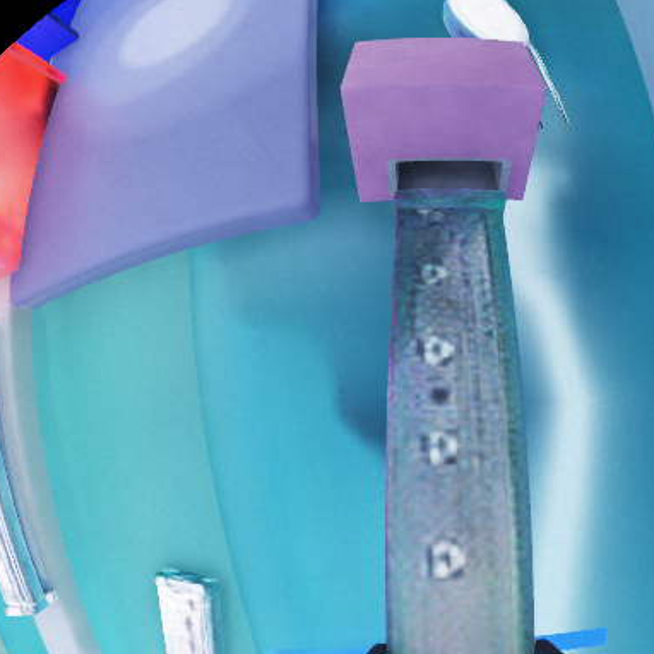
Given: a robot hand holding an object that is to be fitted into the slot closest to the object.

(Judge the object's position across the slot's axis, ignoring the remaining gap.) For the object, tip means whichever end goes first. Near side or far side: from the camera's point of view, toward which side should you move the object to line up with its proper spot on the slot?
Far side

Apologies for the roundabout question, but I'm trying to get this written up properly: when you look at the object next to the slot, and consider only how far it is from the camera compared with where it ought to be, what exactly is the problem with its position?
It's too close to the camera

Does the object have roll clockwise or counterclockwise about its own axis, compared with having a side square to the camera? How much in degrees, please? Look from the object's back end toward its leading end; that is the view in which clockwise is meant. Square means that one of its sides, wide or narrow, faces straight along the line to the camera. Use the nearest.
clockwise, 2.7°

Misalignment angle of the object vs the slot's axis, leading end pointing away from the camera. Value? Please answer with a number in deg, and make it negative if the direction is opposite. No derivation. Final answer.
0.4

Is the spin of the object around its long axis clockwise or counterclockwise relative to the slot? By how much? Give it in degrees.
counterclockwise, 0.4°
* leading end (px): (449, 201)
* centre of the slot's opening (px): (448, 175)
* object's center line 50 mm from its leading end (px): (453, 301)
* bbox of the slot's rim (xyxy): [395, 161, 503, 192]
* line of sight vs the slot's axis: 36.8°
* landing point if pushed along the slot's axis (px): (447, 170)
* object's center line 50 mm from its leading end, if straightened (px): (456, 301)
